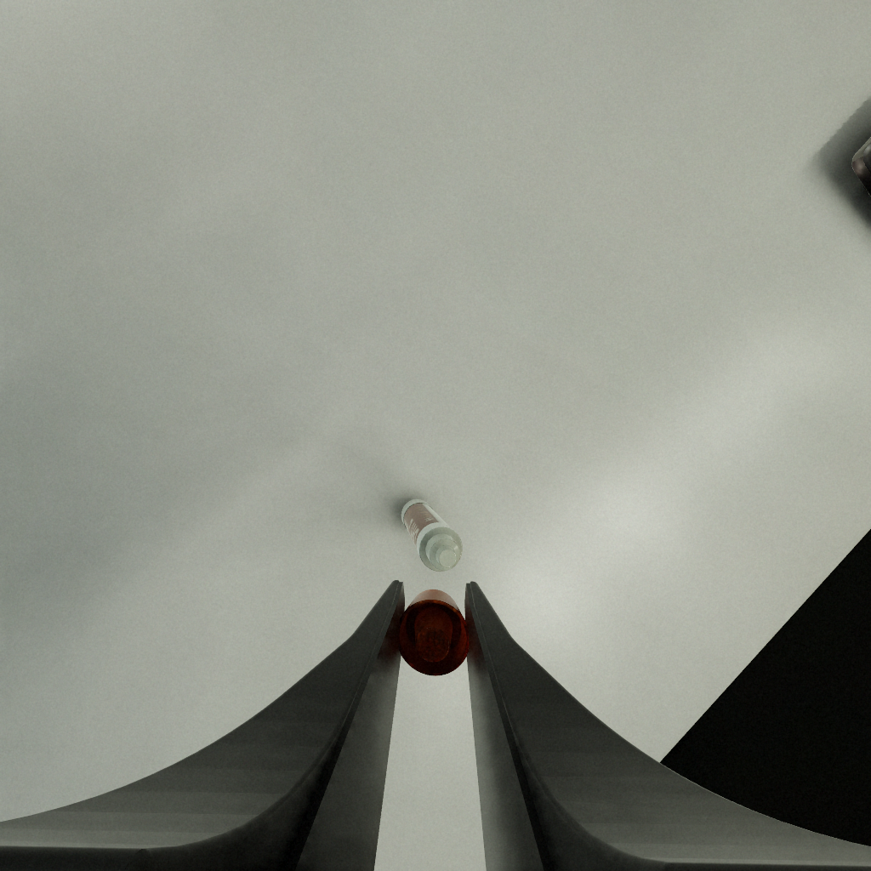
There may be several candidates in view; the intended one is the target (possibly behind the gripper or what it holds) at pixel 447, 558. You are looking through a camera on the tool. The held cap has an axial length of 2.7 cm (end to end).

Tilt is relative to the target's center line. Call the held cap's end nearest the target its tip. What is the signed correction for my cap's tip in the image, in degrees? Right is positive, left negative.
-14°
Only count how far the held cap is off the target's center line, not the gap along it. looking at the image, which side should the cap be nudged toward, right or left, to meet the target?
right
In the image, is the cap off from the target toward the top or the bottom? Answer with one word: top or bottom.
bottom
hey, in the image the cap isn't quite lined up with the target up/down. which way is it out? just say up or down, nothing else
down
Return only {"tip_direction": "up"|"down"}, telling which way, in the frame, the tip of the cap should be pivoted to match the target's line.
{"tip_direction": "up"}
